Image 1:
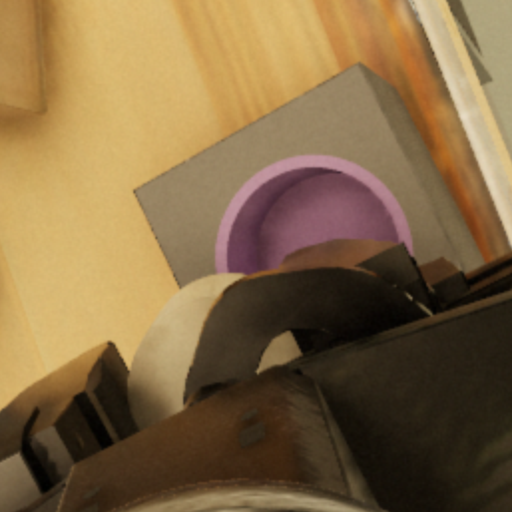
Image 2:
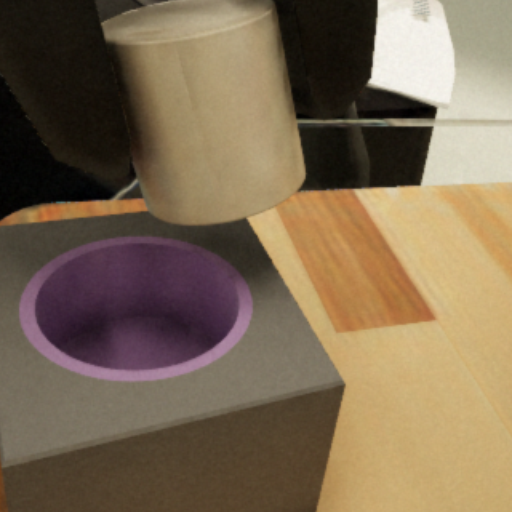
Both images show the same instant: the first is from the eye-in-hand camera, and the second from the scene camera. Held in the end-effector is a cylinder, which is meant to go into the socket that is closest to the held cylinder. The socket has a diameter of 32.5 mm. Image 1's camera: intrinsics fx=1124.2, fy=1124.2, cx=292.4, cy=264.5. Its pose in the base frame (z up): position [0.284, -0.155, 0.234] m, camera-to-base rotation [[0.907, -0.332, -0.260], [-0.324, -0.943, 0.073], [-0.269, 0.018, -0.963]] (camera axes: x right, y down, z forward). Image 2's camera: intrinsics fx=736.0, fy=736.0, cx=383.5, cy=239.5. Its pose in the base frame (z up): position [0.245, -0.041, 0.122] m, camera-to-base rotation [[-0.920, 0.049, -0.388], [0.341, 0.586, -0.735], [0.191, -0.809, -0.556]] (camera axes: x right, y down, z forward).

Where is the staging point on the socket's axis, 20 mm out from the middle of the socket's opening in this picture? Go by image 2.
(142, 200)
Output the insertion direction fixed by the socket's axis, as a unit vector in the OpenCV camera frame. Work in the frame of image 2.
[-0.19, 0.81, 0.56]
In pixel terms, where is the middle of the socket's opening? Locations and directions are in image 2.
(141, 300)
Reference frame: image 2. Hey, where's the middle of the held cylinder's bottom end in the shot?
(227, 187)
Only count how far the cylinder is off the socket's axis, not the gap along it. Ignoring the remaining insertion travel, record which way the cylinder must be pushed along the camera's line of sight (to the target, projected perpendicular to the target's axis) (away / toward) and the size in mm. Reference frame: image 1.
Toward, 13.5 mm
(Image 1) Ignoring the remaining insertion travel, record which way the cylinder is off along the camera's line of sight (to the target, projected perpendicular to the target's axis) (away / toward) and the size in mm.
Away, 13.5 mm
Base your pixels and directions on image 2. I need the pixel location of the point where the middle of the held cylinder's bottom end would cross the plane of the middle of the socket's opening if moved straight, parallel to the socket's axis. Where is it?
(221, 252)
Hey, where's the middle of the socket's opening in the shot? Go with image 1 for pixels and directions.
(311, 257)
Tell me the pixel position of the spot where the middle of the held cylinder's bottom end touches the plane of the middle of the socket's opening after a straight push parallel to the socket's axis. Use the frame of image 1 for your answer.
(256, 347)
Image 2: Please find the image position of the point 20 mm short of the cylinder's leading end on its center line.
(200, 78)
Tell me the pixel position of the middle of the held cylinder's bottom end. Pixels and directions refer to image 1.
(230, 355)
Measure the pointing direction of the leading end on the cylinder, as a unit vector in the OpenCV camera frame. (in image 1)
[-0.03, -0.09, 1.00]
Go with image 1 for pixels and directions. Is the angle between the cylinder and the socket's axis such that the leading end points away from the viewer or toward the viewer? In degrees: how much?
16 degrees away
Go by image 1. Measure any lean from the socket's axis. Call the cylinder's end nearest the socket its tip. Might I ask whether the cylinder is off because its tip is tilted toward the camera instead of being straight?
No
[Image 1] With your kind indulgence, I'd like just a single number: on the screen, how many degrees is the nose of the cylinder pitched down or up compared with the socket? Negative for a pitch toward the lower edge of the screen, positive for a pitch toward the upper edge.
+7°
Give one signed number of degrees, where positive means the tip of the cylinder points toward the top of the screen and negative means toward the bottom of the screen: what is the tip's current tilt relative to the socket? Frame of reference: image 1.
7
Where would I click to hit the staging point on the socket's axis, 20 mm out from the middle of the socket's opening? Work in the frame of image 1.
(280, 258)
